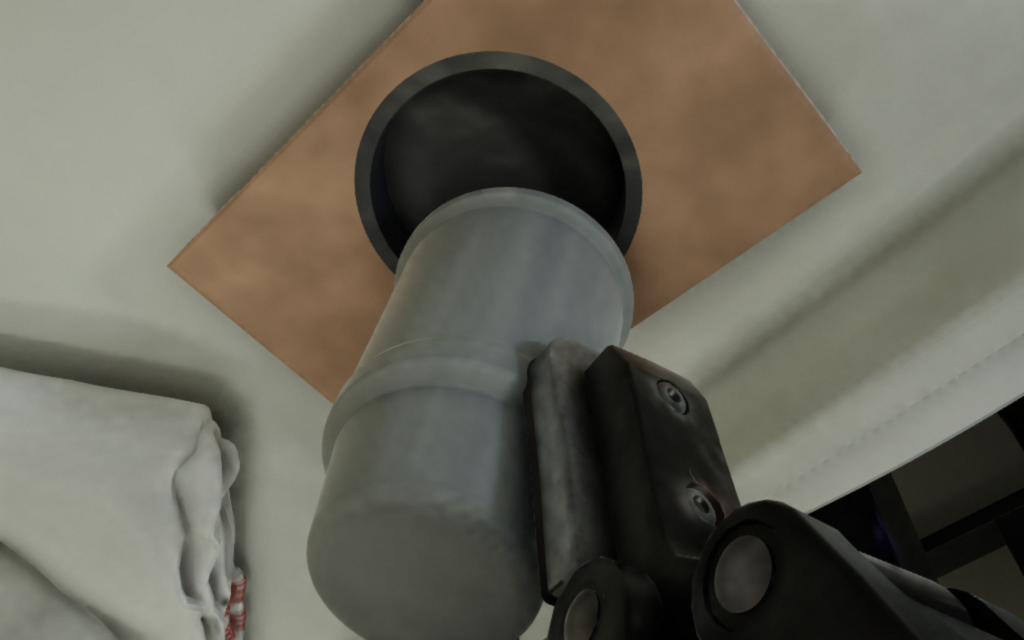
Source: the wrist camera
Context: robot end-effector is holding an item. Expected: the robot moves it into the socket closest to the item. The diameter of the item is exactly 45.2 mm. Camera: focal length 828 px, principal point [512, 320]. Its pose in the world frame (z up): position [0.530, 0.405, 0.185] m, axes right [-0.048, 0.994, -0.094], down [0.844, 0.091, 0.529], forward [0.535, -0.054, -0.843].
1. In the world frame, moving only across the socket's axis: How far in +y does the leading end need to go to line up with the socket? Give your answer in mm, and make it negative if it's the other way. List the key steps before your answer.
Move right ≈ -7.3 mm, along [0.15, 0.99, 0.00]
Move away from the camera ≈ -15.1 mm, along [0.99, -0.15, 0.00]
y: -7.3 × 0.99 + -15.1 × -0.15 = -5.0 mm
Answer: -5.0

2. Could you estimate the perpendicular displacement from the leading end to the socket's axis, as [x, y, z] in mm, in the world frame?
[-16.0, -4.9, 0.0]

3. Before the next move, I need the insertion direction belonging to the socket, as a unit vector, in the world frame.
[0.00, 0.00, -1.00]

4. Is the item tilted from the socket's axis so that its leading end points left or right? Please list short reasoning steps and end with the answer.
Leading end at [513, 297]
50 mm back along its center line: [459, 470]
If it were straight, that would be at [480, 479]
The difference has a component of 22.8 px left
At about 7.21 px/mm, that's 22.8 / 7.21 = 3.2 mm
Its rear end leans asin(3.2 / 50) = 4° that way, so its leading end points right
Answer: Right

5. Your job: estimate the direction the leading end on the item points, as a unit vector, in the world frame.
[0.02, 0.06, -1.00]

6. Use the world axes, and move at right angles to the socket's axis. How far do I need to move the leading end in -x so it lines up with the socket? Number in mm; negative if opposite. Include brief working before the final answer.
Move right ≈ -7.3 mm, along [0.15, 0.99, 0.00]
Move away from the camera ≈ -15.1 mm, along [0.99, -0.15, 0.00]
x: -7.3 × 0.15 + -15.1 × 0.99 = -16.0 mm
Answer: 16.0

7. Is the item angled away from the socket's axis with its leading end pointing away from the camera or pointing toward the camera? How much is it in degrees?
1° away

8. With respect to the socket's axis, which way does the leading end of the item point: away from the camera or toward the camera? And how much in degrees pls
1° away

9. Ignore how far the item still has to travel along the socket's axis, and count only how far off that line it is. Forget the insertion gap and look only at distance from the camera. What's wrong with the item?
Too far from the camera.

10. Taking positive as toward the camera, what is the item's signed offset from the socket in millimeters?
-15.1 mm
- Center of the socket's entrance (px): [496, 198]
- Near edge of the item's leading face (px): [539, 188]
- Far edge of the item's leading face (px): [491, 390]
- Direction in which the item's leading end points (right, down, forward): [0.15, -0.51, 0.85]
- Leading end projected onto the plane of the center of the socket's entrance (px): [518, 274]
